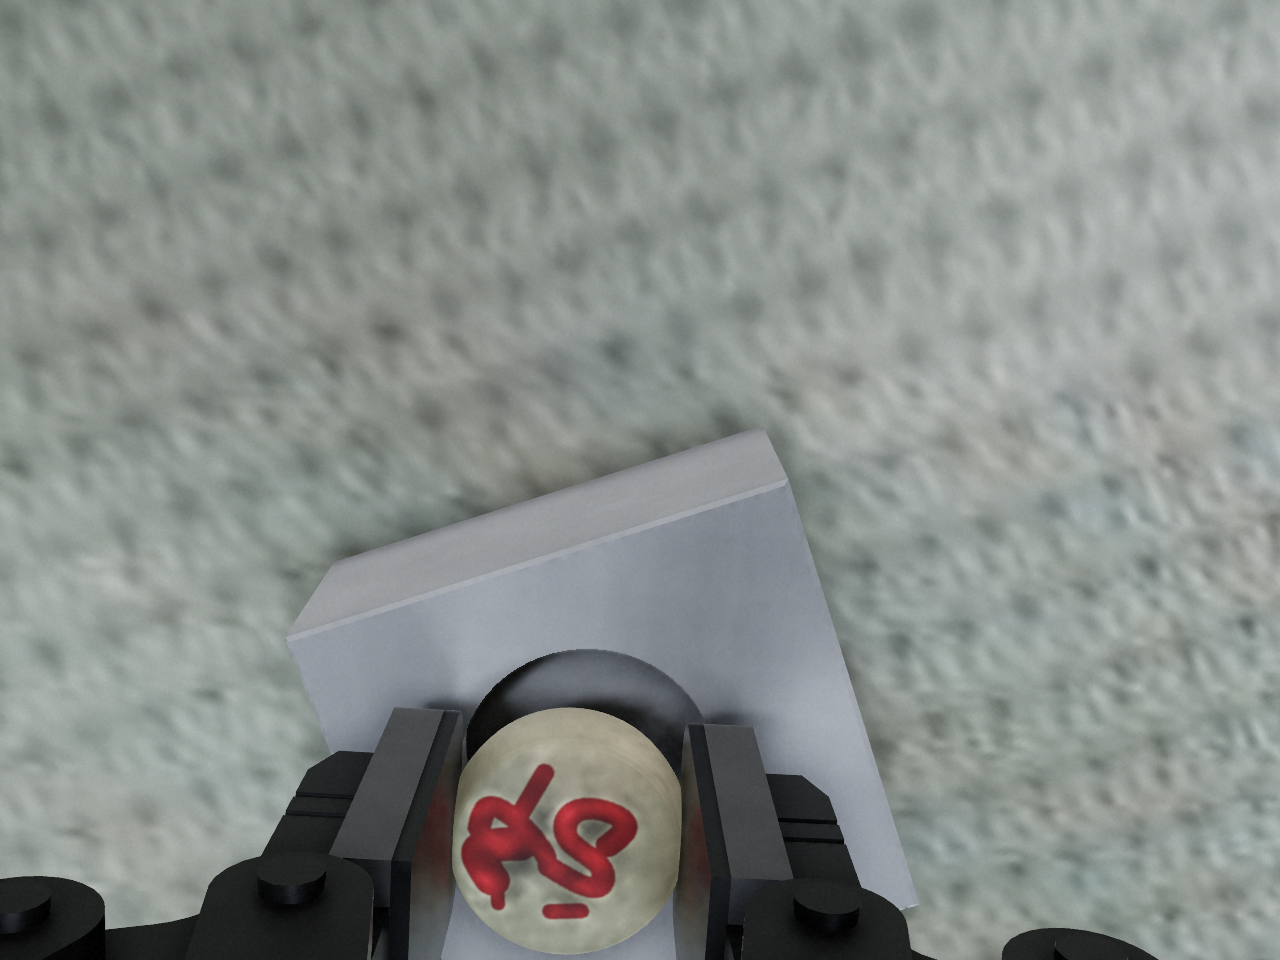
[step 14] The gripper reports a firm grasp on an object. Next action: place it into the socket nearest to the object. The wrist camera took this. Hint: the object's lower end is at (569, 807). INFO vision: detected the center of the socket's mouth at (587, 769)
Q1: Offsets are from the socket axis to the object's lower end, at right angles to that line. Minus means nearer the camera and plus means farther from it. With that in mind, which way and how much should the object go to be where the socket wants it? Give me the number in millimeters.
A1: -4 mm
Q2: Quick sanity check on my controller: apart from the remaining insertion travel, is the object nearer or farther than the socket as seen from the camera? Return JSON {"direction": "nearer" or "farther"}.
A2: {"direction": "farther"}
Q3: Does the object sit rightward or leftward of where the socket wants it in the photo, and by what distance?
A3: Leftward, 2 mm
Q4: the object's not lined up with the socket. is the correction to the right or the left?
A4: to the right
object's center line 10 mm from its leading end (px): (566, 849)
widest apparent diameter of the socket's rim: 255 px
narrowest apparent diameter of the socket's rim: 235 px
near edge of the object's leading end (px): (575, 702)
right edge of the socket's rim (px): (714, 776)
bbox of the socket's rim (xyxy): [460, 649, 715, 885]
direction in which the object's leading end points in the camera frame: [-0.02, -0.22, 0.98]
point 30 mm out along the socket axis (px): (580, 912)
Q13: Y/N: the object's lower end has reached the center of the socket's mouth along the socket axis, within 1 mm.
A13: yes
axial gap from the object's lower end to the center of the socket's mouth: 0 mm
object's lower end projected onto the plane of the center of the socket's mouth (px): (569, 806)
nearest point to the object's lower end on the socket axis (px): (587, 770)
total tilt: 1°
